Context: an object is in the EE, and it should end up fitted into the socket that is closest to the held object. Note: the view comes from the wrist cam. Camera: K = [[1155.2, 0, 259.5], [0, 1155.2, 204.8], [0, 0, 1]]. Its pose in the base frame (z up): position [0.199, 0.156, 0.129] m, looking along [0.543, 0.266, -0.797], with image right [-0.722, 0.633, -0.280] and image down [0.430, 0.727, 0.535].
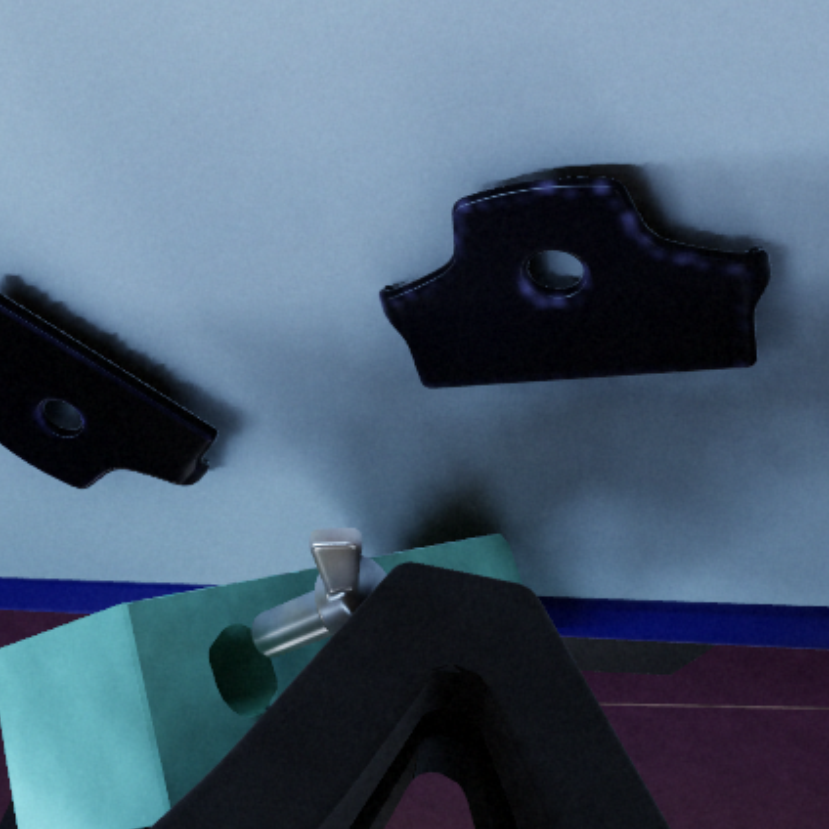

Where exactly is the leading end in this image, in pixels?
x=264, y=636
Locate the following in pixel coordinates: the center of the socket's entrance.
x=243, y=669
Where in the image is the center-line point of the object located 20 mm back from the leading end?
x=396, y=582
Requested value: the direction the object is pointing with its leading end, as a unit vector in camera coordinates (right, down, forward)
[-0.66, 0.49, 0.57]
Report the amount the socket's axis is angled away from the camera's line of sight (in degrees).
48°
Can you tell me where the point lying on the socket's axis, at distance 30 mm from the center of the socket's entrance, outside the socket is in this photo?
x=461, y=604
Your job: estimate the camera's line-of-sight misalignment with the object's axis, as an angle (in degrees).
45°
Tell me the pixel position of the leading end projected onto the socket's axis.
x=273, y=660
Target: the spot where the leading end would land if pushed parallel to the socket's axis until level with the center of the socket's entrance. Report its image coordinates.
x=235, y=646
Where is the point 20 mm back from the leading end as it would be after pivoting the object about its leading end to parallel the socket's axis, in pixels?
x=407, y=591
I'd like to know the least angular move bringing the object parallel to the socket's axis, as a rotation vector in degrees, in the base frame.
[0, 0, -5]
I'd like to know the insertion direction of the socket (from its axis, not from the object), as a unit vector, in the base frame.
[1.00, 0.00, 0.00]
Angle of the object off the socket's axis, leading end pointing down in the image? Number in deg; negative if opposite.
3
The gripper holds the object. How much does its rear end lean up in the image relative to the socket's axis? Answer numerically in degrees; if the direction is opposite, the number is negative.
3
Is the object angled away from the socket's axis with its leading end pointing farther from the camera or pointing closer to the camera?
Farther
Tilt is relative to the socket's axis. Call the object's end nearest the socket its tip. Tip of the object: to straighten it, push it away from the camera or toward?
Toward
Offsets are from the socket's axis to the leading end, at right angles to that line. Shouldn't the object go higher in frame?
No
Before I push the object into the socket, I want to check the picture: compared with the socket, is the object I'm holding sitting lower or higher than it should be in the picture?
higher
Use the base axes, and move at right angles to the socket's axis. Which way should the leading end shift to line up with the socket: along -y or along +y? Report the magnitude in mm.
+y, 2 mm
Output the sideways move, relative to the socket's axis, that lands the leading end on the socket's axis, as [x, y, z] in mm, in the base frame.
[0.0, 2.2, 1.5]
